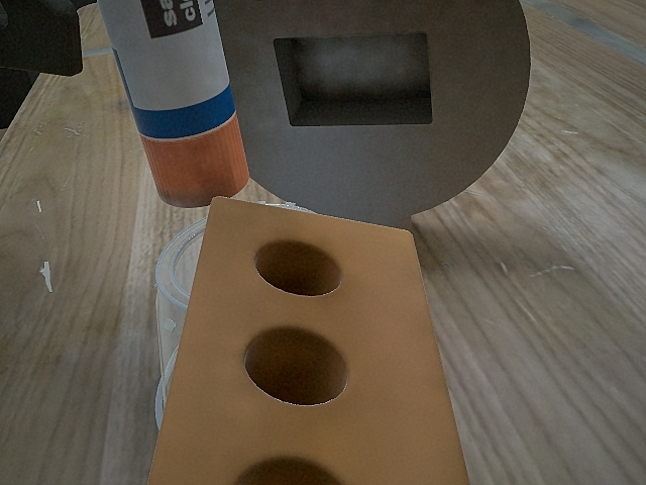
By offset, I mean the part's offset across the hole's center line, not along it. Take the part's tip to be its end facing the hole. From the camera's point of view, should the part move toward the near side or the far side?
Toward the near side.
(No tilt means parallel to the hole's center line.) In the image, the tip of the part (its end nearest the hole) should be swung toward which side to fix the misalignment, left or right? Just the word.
right
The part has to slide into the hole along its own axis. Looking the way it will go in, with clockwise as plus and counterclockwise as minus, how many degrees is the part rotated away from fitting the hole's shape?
+19°
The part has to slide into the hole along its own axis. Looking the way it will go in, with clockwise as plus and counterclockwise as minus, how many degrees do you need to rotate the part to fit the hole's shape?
-19°
